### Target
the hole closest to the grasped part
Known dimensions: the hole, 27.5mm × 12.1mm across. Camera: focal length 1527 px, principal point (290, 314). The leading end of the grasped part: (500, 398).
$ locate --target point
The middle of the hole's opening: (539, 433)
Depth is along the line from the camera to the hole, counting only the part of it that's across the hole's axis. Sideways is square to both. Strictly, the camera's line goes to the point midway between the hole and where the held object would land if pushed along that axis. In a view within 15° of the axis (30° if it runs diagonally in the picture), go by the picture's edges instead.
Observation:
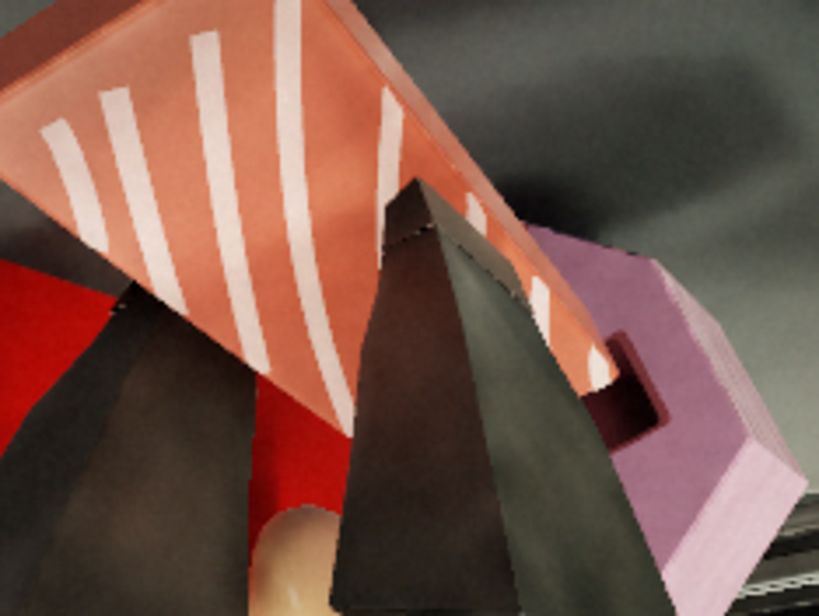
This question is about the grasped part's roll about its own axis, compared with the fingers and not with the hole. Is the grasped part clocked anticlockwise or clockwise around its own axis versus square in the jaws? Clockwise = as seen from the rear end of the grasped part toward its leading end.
anticlockwise
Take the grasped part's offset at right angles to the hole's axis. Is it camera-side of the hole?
Yes.
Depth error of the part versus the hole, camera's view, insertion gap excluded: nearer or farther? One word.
nearer
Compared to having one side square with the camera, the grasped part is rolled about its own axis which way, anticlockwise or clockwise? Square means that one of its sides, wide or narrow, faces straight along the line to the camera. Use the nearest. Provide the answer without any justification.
clockwise
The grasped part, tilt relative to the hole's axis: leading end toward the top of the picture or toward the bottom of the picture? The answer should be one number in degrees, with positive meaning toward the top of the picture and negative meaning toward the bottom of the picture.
-7
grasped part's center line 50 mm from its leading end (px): (292, 194)
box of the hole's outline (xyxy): [426, 336, 662, 530]
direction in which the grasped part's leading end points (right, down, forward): [0.44, 0.36, 0.82]
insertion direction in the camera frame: [0.48, 0.25, 0.84]
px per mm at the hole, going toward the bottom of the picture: 8.2
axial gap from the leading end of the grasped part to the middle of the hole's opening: 27.6 mm
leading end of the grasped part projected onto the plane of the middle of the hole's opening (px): (584, 445)
